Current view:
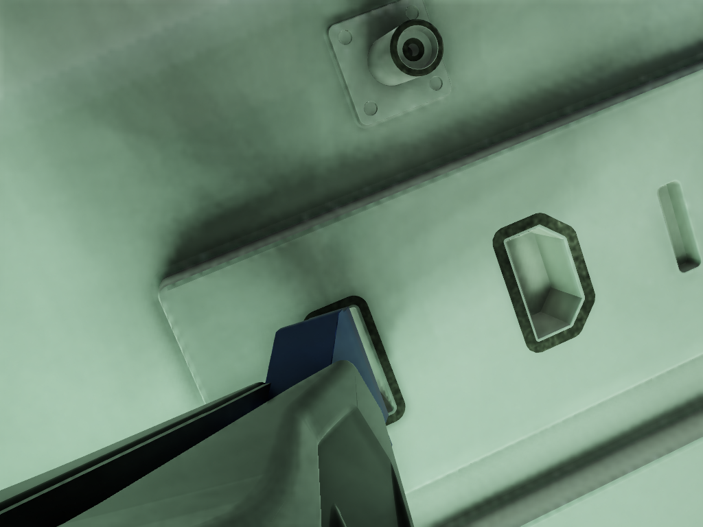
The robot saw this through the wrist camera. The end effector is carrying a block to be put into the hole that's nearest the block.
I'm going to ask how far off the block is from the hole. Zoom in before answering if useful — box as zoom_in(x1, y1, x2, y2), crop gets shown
zoom_in(170, 210, 440, 480)
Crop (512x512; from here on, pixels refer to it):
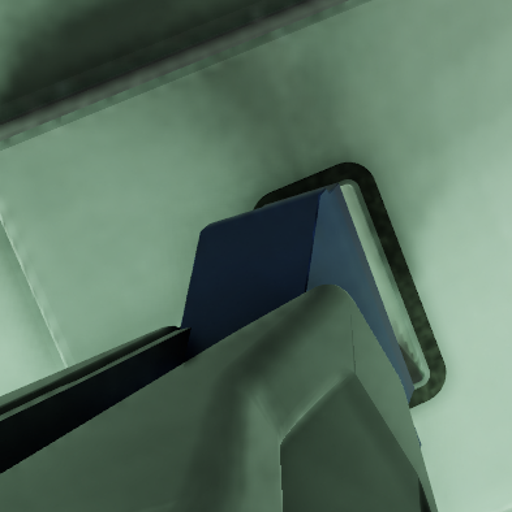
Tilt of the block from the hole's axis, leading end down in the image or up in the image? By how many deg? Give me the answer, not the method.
up, 2°
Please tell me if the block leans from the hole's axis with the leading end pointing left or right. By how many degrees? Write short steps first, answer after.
Leading end at x=339, y=297
10 mm back along its center line: x=312, y=337
If it were straight, that would be at x=367, y=332
The difference has a component of 52.2 px left
At about 13.07 px/mm, that's 52.2 / 13.07 = 4.0 mm
Its tail end leans asin(4.0 / 10) = 24° that way, so its leading end points right
Answer: right, 24°
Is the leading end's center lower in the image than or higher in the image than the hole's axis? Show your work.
Leading end at x=339, y=297, hole at x=350, y=298
Gap along the axis ≈ 8.5 mm
Pushed straight in, it lands at x=318, y=271
Its miss has a component of 28.5 px up in the image
Scale that way ≈ 11.06 px/mm
Offset = 28.5 / 11.06 = 2.6 mm
Answer: higher
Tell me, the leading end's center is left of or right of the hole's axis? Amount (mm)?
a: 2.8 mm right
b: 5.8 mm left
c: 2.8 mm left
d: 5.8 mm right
c
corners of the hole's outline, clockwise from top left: x=274, y=217, x=348, y=185, x=423, y=376, x=351, y=409
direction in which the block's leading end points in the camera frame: [0.20, -0.16, 0.97]
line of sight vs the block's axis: 21°
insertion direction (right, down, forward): [-0.21, -0.13, 0.97]
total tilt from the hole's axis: 24°
